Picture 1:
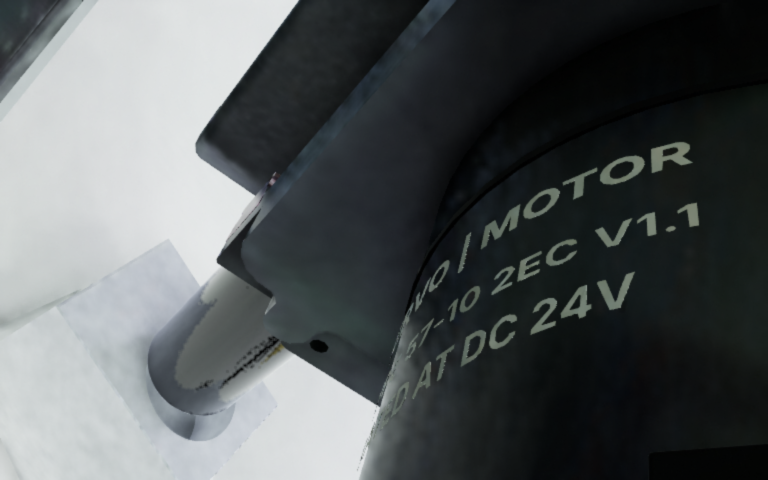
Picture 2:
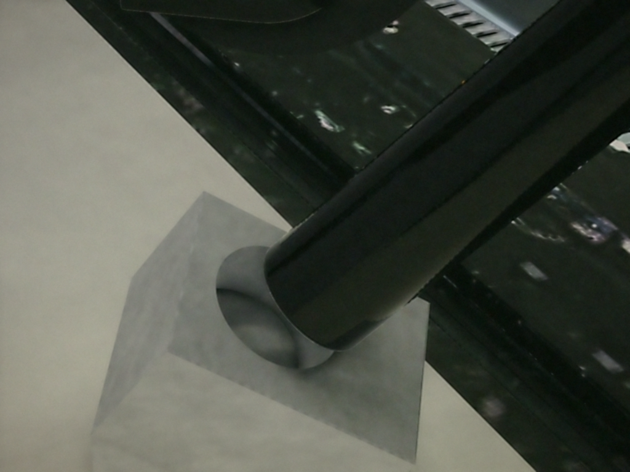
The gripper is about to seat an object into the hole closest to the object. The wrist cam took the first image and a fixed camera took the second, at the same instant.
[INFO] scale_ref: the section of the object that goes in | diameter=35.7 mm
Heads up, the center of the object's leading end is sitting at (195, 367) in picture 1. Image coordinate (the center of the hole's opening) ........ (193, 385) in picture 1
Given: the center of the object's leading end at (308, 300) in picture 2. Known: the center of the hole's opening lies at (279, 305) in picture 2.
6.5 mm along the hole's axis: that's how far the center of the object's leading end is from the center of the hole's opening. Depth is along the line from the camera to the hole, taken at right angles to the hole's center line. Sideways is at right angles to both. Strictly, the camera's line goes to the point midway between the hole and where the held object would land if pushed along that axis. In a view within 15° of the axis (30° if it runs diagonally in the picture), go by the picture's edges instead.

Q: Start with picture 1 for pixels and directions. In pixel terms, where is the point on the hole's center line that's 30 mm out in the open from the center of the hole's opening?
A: (251, 357)

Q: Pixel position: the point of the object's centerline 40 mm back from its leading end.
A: (247, 320)

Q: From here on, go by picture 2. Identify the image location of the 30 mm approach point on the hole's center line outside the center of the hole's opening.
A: (336, 246)

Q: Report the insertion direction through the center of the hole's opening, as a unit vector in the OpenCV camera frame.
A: [-0.51, 0.55, 0.66]

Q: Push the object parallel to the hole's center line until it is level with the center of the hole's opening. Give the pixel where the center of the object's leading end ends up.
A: (296, 312)

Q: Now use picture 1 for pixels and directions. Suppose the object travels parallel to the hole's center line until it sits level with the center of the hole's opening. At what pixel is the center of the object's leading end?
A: (183, 373)

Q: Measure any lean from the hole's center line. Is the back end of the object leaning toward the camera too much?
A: Yes

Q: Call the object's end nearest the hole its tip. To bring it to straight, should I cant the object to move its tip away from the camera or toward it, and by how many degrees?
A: Tip toward the camera, 14°

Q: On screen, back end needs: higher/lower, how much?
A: Lower, 9°

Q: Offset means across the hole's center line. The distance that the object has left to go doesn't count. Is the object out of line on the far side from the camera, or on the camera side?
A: On the camera side, 1.7 mm.
